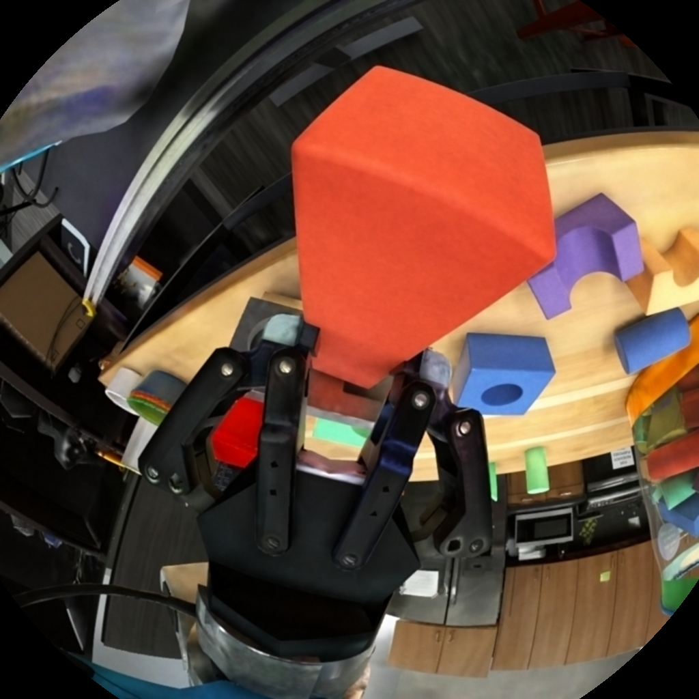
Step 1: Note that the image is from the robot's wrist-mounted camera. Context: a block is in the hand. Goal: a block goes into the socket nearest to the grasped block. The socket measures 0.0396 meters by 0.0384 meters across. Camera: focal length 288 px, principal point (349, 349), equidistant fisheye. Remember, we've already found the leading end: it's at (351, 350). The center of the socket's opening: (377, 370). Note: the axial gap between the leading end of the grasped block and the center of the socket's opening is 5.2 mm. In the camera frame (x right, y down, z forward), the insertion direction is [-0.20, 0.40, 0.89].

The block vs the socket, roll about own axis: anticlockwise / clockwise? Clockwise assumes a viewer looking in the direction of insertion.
Clockwise

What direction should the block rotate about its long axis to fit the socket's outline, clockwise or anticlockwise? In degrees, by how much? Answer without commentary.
Anticlockwise, 6°

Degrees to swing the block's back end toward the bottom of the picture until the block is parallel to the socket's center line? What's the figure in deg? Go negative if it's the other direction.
-10

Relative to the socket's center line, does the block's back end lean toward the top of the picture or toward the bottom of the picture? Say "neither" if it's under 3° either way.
Down

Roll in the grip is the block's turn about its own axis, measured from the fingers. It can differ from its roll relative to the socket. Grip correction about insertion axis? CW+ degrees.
-6°

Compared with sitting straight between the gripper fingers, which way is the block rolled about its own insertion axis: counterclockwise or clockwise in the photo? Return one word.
clockwise

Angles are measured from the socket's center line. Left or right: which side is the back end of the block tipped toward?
Left

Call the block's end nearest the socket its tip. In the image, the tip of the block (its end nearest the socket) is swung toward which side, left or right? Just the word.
right

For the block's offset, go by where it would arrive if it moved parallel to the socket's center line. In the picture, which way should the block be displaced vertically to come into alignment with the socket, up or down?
Down

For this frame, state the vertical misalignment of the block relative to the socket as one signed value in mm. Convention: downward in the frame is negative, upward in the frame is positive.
+9.8 mm
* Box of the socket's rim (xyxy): [341, 335, 408, 406]
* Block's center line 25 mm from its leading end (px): (356, 339)
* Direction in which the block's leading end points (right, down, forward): [-0.11, 0.24, 0.97]
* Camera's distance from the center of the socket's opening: 18.4 cm
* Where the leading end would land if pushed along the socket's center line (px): (349, 353)
